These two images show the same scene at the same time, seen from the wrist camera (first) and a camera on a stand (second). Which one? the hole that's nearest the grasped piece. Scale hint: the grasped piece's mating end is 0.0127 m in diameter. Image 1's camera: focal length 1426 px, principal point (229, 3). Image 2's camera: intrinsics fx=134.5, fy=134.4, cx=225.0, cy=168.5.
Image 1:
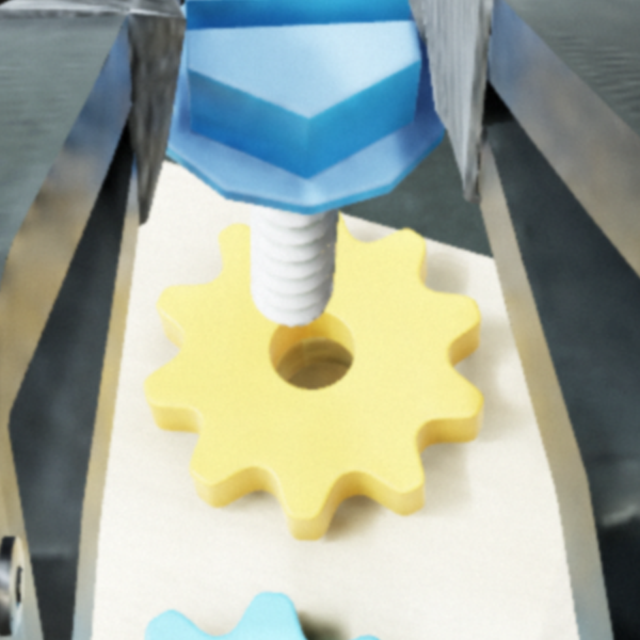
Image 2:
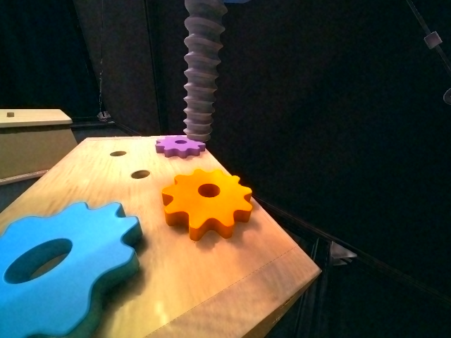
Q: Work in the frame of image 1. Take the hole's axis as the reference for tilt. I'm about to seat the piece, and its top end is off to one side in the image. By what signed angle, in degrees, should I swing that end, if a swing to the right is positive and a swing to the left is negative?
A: -5°

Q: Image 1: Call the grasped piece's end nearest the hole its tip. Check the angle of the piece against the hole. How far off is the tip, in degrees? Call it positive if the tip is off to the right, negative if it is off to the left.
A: -5°

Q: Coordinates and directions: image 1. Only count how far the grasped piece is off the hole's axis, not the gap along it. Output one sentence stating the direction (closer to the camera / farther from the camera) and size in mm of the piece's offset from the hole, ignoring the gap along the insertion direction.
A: The piece is 7.9 mm closer to the camera.

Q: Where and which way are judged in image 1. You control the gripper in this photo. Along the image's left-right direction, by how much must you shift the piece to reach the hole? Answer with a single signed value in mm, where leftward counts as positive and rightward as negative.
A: -1.5 mm

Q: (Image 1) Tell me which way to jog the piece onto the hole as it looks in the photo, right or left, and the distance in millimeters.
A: Right, 1.5 millimeters
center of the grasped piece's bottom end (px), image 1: (292, 289)
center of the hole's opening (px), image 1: (312, 348)
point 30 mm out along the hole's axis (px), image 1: (297, 250)
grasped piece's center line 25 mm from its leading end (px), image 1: (295, 188)
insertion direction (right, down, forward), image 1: [0.11, 0.65, 0.75]
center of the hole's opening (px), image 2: (209, 189)
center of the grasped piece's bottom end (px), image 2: (198, 137)
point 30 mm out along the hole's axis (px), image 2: (212, 141)
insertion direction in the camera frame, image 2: [-0.10, 0.87, 0.48]
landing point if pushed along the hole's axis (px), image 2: (198, 195)
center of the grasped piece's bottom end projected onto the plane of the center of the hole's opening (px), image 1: (310, 396)
